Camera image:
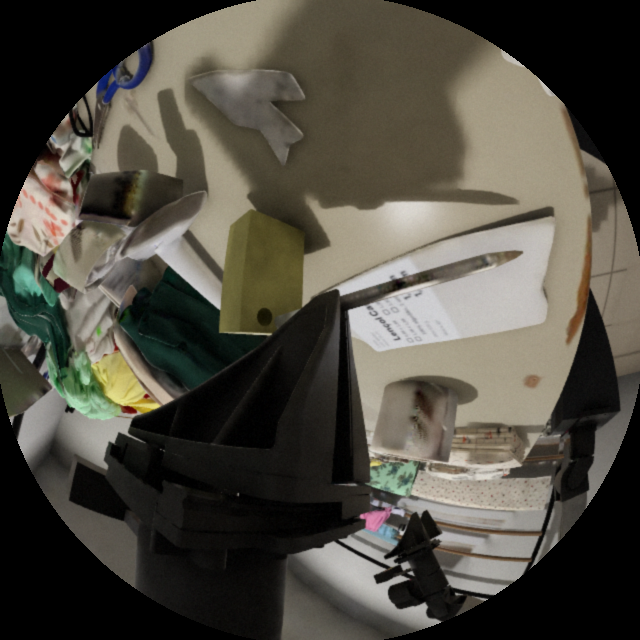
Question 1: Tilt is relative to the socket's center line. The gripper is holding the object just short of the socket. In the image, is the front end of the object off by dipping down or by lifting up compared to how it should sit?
down
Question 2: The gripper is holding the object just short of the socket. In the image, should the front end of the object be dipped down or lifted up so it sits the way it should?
up
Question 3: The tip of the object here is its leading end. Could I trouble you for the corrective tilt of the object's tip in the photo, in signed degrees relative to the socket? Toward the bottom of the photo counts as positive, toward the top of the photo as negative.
-10°
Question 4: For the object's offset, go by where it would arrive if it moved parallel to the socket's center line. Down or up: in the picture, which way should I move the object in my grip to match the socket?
up
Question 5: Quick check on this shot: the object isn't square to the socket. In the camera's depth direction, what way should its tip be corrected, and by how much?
Away from the camera, 18°
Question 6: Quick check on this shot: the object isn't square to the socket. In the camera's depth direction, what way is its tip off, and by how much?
Toward the camera, 18°
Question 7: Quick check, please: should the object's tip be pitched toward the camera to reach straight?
No
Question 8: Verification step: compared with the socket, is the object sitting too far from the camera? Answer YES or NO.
YES
